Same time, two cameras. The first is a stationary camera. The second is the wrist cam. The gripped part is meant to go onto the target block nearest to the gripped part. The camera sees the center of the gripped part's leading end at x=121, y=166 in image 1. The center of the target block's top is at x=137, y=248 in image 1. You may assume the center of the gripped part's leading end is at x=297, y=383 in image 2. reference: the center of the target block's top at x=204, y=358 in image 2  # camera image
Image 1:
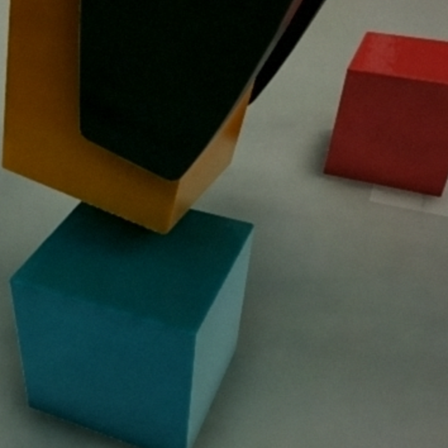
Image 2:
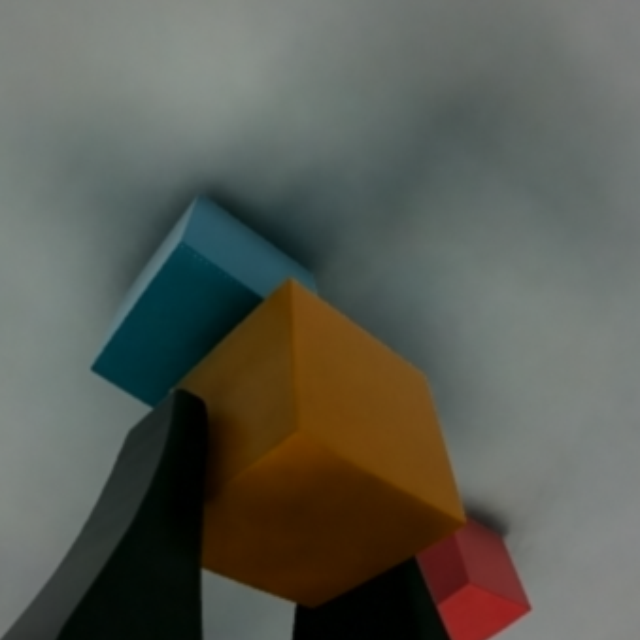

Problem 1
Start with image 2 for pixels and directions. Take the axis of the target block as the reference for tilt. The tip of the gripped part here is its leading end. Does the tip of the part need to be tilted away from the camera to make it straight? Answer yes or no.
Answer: yes
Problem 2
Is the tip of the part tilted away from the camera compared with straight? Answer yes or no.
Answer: no
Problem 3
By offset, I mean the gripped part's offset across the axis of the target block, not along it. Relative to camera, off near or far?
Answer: Far
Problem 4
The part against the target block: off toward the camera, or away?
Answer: away
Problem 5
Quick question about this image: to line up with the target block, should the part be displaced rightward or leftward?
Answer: It should be displaced leftward.
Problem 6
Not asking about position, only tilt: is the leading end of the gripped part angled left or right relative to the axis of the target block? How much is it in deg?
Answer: 1° right
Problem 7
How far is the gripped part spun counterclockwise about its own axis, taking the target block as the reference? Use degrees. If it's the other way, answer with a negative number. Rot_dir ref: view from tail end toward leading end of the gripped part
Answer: -3
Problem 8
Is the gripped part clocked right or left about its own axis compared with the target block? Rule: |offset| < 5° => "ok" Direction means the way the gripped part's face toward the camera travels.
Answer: ok
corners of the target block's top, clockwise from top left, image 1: x=94, y=183, x=256, y=220, x=196, y=334, x=6, y=278
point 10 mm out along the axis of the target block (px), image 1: x=138, y=208
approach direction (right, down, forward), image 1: [0.02, 0.78, 0.62]
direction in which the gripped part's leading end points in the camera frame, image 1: [-0.14, 0.78, 0.60]
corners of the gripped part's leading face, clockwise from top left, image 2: x=168, y=390, x=290, y=272, x=426, y=374, x=302, y=465
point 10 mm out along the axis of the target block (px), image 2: x=201, y=383
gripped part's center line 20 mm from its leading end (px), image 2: x=301, y=454
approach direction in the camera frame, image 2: [-0.06, -0.42, 0.90]
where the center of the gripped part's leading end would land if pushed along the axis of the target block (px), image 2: x=295, y=363
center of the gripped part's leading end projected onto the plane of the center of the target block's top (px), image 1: x=121, y=197
